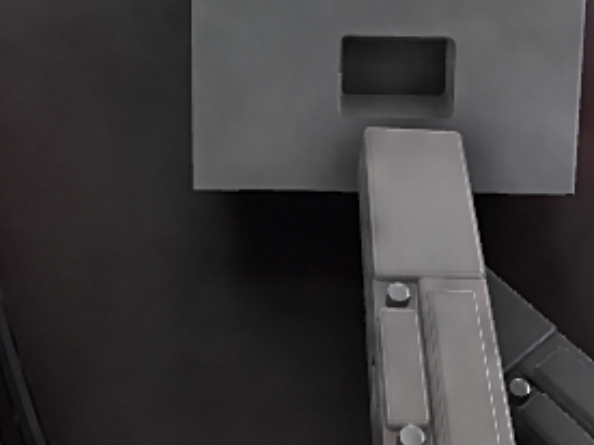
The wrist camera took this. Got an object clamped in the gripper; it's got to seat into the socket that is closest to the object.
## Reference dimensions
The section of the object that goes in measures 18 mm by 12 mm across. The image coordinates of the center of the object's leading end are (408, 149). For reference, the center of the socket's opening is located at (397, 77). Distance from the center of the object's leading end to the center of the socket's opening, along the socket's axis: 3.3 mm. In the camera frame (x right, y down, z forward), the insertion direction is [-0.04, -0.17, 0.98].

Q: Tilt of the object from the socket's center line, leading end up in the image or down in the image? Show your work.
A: Leading end at (408, 149)
50 mm back along its center line: (437, 397)
If it were straight, that would be at (425, 256)
The difference has a component of 162.4 px down in the image
At about 6.71 px/mm, that's 162.4 / 6.71 = 24.2 mm
Its back end leans asin(24.2 / 50) = 29° that way, so its leading end points up in the image
Final answer: Up
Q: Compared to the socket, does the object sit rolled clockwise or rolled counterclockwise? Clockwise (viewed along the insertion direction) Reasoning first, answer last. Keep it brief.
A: Across its leading end, its midline runs from (360, 147) to (456, 151)
Matched to the socket, that would run from (359, 150) to (456, 149)
So it's rolled about 5° clockwise
Final answer: Clockwise
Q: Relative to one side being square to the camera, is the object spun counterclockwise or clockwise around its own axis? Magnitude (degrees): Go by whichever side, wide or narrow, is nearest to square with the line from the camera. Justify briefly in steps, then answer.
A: Across its leading end, its midline runs from (360, 147) to (456, 151)
Square to the camera, that would run from (360, 155) to (456, 144)
So it's rolled about 13° clockwise
Final answer: Clockwise, 13°
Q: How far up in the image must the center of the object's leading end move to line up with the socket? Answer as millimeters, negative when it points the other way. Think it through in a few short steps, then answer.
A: Leading end at (408, 149), socket at (397, 77)
Gap along the axis ≈ 3.3 mm
Pushed straight in, it lands at (407, 144)
Its miss has a component of 67.4 px down in the image
Scale that way ≈ 5.19 px/mm
Offset = 67.4 / 5.19 = 13.0 mm
Final answer: 13.0
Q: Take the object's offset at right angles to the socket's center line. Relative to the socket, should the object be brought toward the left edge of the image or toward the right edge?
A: It should be brought toward the left edge.
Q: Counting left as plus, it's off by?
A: -2.0 mm
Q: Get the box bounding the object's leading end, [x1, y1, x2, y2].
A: [356, 123, 461, 174]
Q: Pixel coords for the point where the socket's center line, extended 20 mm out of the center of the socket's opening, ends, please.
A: (401, 103)
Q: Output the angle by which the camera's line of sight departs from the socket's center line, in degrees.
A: 12°
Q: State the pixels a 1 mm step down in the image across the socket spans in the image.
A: 5.3
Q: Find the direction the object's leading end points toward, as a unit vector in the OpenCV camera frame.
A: [-0.08, -0.62, 0.78]
